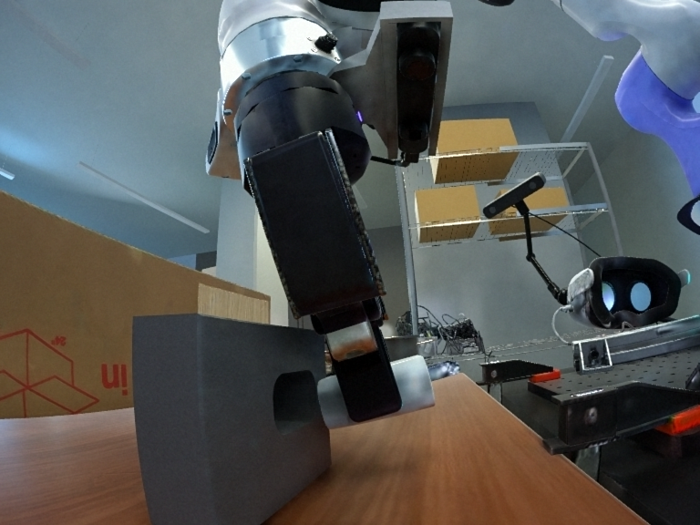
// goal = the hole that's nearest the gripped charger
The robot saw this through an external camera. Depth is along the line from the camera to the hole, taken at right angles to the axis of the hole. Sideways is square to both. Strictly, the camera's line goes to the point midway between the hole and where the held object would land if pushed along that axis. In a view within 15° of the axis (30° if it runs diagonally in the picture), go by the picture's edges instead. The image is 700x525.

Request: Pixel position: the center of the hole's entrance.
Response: (297, 400)
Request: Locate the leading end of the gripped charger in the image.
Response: (328, 401)
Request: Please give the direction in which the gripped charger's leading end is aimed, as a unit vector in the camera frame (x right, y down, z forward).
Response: [-0.97, 0.25, 0.06]
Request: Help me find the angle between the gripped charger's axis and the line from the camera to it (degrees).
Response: 77.6°
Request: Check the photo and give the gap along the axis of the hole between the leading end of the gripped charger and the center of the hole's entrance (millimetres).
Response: 4.4 mm
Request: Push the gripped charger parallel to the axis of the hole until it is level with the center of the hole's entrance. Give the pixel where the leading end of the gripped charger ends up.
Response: (320, 401)
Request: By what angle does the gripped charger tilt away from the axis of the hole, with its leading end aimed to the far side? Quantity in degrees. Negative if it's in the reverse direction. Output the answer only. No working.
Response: -8.2
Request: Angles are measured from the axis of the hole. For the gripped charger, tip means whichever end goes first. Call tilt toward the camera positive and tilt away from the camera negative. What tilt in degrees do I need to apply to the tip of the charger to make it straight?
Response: -8.2°
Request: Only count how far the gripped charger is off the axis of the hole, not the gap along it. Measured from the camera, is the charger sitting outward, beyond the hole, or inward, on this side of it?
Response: Outward
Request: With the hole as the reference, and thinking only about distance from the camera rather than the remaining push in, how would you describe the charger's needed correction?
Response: Closer to the camera
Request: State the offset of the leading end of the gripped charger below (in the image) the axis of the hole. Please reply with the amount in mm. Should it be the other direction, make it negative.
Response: 0.3
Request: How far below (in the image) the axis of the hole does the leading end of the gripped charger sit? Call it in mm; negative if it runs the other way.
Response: 0.3
